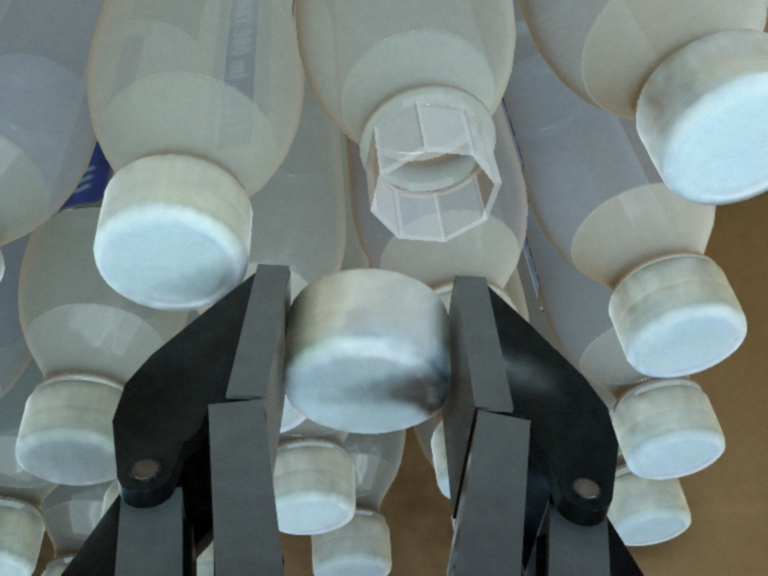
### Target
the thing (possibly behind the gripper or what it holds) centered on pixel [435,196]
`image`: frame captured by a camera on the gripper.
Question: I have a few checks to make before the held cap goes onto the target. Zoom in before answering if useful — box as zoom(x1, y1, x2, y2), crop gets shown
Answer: zoom(180, 60, 560, 440)
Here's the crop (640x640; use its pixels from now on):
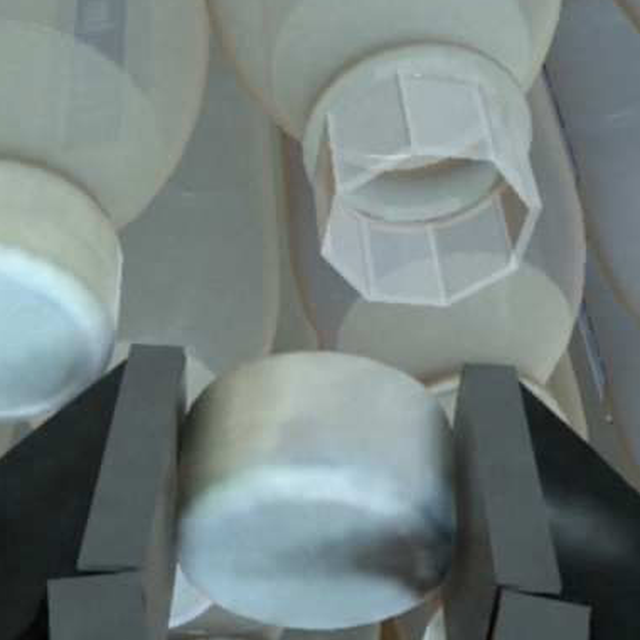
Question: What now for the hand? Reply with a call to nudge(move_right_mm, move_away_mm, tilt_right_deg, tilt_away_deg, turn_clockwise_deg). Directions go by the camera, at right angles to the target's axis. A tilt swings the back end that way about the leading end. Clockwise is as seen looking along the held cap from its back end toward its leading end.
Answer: nudge(16.9, -14.6, 6, 0, 0)
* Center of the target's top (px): (430, 230)
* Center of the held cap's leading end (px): (317, 438)
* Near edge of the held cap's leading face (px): (299, 348)
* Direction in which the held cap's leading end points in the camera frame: [0.01, -0.76, 0.65]
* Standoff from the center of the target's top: 17.7 mm
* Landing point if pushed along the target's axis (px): (308, 331)
